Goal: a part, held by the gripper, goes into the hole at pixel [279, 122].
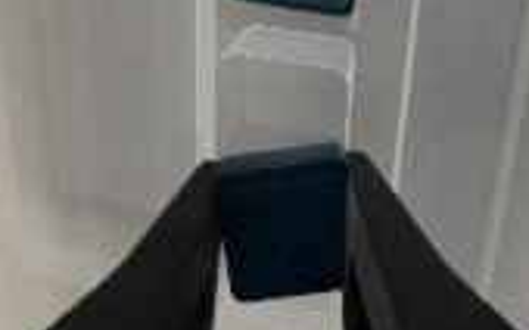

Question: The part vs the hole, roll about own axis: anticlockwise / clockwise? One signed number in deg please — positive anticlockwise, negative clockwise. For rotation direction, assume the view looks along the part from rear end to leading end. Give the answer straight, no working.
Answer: 12.4
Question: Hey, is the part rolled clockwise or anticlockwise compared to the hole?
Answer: anticlockwise
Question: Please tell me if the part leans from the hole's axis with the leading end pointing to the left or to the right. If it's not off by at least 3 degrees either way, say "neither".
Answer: left
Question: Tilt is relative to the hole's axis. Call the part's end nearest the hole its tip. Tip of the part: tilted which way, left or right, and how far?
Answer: 9.2° to the left
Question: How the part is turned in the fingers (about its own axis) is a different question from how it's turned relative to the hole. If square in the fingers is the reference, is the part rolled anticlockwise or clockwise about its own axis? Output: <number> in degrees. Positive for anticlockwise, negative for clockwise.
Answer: 10.4
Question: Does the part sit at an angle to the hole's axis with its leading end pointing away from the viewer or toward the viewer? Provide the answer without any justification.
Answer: away
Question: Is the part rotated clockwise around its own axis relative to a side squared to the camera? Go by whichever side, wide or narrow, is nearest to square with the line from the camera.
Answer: no
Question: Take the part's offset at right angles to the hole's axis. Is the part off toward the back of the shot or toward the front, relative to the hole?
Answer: Toward the back
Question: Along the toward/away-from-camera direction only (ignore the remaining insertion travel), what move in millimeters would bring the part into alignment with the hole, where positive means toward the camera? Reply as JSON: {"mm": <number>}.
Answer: {"mm": 8.3}
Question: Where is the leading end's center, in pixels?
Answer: (289, 203)
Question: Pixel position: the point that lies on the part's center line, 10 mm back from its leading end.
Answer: (290, 238)
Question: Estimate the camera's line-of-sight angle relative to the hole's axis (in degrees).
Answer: 37.8 degrees
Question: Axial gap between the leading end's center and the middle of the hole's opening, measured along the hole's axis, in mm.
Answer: 7.4 mm
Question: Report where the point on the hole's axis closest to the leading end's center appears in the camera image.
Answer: (268, 150)
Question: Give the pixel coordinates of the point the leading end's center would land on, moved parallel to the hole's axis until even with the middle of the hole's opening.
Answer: (299, 173)
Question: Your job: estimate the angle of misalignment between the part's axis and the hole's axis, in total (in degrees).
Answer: 19.3 degrees
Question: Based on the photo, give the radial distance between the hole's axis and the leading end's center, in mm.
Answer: 10.2 mm
